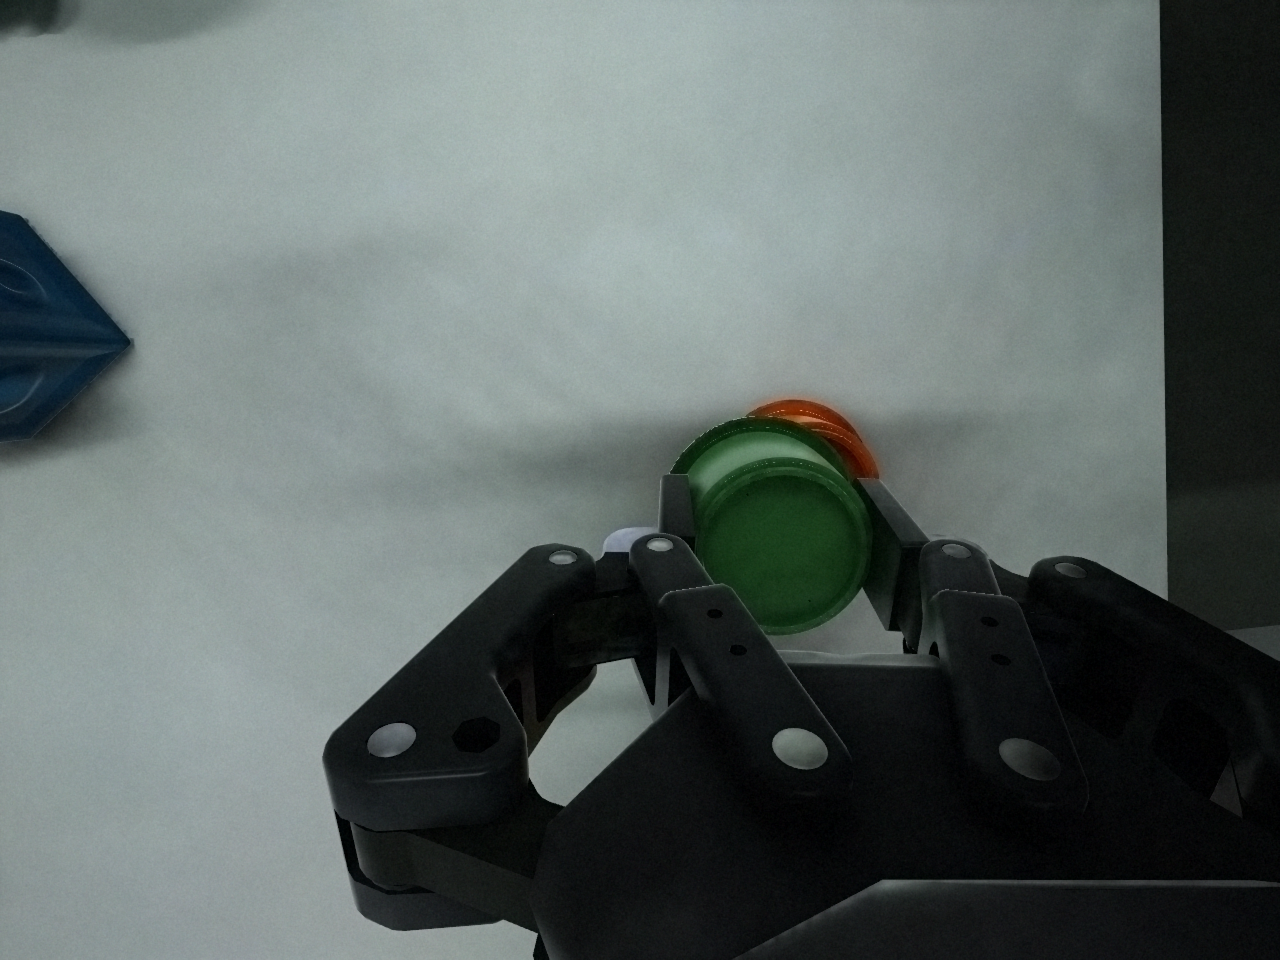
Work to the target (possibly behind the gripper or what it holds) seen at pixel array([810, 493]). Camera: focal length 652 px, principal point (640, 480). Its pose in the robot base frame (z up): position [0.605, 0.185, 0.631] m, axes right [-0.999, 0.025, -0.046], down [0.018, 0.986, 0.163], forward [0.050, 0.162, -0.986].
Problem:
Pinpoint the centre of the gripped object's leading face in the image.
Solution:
(756, 511)

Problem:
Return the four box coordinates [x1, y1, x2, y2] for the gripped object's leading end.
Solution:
[660, 415, 854, 601]

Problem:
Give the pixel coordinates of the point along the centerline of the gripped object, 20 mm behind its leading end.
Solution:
(769, 531)

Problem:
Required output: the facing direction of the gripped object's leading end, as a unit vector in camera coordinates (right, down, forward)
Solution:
[0.02, -0.21, 0.98]

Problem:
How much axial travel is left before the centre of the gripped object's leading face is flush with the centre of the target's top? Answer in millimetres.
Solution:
3 mm

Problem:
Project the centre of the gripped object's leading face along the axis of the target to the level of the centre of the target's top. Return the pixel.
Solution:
(755, 509)

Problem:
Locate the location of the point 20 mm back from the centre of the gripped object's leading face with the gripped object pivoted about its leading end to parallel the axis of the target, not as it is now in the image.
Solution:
(767, 528)

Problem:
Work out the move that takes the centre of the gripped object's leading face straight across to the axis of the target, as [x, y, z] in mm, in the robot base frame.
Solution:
[-15.8, -4.3, 0.0]

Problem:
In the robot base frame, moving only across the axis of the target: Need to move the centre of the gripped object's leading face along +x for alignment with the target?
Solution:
no

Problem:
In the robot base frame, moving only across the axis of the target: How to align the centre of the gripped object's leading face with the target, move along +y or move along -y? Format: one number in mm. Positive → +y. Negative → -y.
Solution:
-4

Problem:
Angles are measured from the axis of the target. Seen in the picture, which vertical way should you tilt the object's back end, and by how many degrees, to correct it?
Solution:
Up, 3°

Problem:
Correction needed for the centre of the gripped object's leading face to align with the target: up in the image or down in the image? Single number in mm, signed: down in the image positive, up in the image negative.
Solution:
-5

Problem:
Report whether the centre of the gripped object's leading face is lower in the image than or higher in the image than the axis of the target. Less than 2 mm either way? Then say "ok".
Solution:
lower

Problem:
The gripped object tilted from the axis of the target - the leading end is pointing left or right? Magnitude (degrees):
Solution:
1 deg left

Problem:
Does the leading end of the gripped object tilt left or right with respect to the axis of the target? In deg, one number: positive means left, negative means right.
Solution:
1
